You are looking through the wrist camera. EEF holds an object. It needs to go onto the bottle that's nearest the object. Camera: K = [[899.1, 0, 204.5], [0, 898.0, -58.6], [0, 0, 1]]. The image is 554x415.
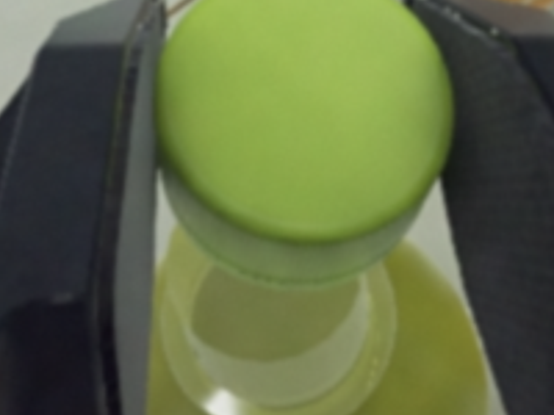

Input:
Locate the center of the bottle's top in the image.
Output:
(263, 257)

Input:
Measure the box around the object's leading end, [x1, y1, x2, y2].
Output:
[159, 37, 423, 291]

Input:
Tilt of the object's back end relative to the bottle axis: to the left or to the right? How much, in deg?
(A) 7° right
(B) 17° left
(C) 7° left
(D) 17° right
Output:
A

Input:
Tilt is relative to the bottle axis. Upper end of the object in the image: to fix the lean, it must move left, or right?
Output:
left

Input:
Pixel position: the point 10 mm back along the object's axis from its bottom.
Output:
(297, 120)

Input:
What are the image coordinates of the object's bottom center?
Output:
(290, 154)

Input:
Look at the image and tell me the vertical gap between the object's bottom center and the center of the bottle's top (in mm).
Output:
15.7

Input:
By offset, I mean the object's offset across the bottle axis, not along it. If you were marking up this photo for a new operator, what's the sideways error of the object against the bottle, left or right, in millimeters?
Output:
Right, 5.7 mm

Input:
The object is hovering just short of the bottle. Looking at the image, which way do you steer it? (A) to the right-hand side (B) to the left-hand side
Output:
B

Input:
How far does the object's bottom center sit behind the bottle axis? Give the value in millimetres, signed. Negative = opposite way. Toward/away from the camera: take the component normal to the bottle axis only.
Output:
3.9

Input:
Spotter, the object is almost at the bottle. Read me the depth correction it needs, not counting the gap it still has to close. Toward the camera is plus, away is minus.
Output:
+3.9 mm

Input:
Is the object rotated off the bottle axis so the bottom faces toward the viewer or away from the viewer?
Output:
away

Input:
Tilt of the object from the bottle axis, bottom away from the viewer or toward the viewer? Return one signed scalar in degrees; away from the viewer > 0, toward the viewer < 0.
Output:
11

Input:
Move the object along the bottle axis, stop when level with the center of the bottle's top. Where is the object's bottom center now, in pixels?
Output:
(302, 217)

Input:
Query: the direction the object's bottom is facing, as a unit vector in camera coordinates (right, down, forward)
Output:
[0.02, 0.55, 0.84]

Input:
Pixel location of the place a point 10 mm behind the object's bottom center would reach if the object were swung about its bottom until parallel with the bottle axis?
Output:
(282, 105)

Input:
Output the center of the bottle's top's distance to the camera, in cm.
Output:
11.6 cm

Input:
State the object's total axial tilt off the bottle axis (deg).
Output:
13
